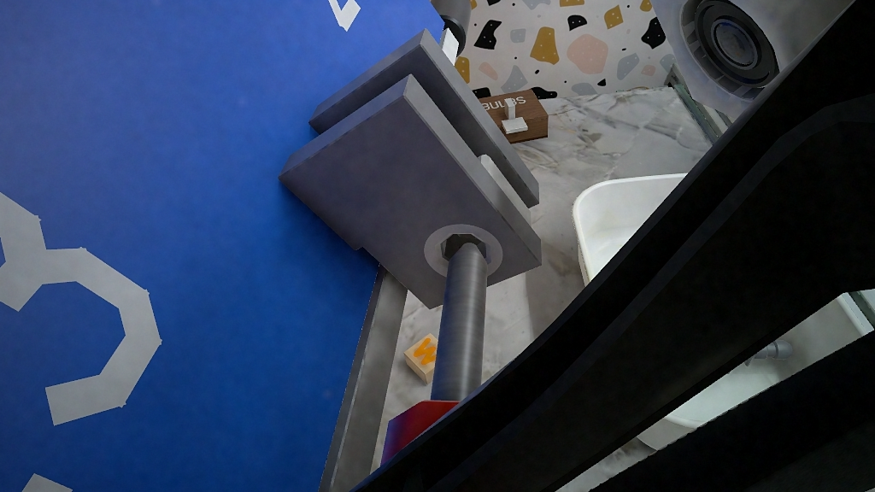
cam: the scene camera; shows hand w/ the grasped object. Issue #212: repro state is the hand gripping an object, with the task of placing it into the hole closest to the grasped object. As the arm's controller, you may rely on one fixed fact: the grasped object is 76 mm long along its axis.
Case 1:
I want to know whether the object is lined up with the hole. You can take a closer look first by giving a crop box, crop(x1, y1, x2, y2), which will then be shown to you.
crop(310, 100, 630, 420)
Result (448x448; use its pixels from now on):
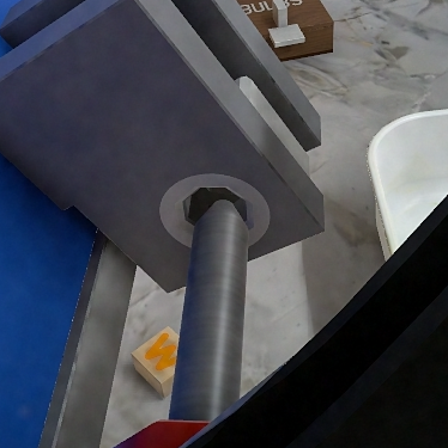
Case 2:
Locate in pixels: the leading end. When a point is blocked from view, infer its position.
(223, 206)
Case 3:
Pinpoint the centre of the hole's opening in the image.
(214, 215)
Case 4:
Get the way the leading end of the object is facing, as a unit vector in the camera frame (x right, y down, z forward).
[0.11, -0.67, 0.74]
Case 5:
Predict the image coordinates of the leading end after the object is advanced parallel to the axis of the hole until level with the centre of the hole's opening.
(226, 175)
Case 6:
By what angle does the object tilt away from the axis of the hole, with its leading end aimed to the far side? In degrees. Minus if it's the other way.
1.4
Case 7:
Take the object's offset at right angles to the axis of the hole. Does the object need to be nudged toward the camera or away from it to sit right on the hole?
Away from it
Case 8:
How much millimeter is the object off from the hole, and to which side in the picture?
1 mm to the right
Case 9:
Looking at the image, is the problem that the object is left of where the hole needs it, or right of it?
It's right of it.
